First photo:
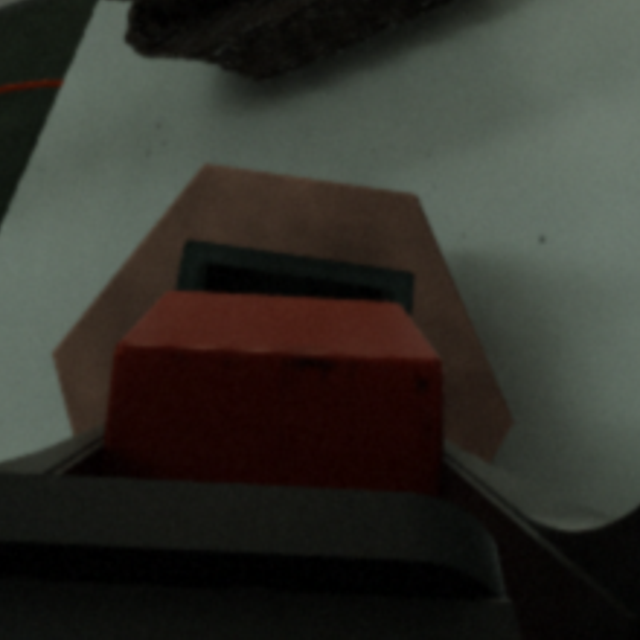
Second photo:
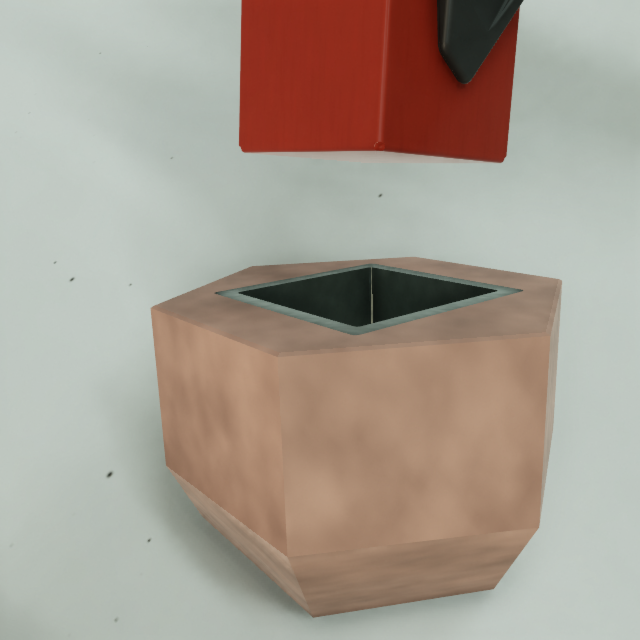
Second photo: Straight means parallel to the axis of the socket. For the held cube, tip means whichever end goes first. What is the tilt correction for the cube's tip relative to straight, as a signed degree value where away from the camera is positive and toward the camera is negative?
+4°
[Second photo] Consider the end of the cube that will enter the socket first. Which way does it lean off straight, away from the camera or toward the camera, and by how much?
Toward the camera, 4°
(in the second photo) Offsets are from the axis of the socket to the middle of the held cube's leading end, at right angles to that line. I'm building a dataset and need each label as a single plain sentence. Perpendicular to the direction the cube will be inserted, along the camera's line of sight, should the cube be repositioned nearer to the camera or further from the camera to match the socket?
It should be repositioned nearer to the camera.
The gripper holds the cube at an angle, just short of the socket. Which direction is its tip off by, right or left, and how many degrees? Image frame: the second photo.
Left, 4 degrees
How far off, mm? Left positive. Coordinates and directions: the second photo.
-2.3 mm
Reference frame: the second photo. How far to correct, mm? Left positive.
2.3 mm
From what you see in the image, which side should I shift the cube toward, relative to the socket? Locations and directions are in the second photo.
The left
